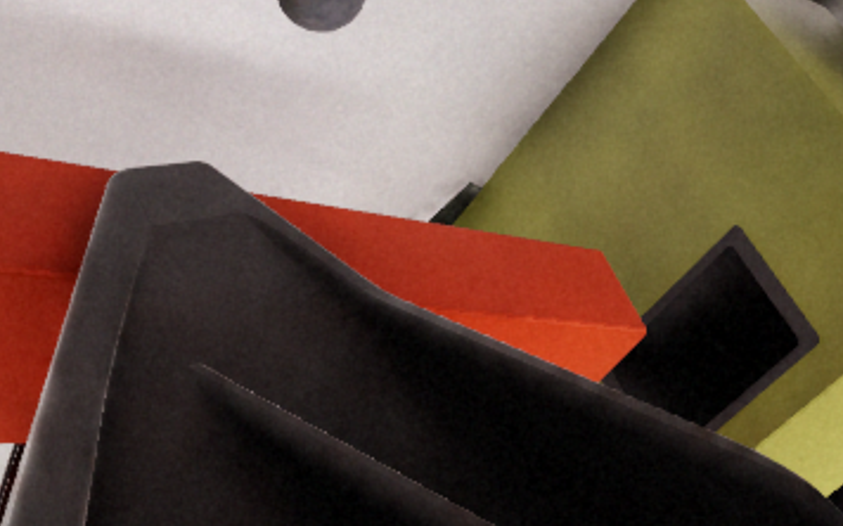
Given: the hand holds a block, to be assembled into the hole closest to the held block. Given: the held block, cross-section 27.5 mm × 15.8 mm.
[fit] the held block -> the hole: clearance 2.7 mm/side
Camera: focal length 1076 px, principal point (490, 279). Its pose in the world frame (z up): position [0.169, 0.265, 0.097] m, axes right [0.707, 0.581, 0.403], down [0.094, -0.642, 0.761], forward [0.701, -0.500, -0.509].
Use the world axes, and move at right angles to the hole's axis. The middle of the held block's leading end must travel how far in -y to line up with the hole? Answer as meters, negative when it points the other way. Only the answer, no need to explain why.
-0.0015
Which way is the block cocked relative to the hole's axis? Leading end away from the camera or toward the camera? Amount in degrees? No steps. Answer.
3.3 deg toward
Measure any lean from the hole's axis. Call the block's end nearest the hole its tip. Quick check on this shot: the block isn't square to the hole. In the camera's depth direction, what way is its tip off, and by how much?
Toward the camera, 3.3°
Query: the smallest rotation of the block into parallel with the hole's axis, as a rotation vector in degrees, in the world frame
[0, 2, -2]
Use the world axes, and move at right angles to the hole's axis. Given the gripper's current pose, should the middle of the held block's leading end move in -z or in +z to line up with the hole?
+z
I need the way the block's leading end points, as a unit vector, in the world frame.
[1.00, 0.05, 0.04]
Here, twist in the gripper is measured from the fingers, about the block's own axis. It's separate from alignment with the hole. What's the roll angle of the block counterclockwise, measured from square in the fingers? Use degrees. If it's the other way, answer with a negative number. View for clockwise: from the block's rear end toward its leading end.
-7.2
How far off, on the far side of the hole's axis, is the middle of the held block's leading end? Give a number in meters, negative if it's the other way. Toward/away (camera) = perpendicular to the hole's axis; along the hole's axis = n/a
0.0016
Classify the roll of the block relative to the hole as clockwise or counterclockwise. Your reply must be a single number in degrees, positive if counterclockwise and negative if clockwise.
-0.4
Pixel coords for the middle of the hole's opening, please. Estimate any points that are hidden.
(697, 353)
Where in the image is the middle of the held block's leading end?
(570, 347)
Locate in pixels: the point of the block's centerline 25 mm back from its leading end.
(441, 337)
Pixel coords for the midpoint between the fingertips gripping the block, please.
(110, 288)
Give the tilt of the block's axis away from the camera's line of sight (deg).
44.5
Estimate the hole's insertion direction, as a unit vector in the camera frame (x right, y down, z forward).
[0.71, 0.09, 0.70]
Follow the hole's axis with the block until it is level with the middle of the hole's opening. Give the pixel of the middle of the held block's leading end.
(689, 355)
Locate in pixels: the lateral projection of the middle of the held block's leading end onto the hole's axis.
(578, 345)
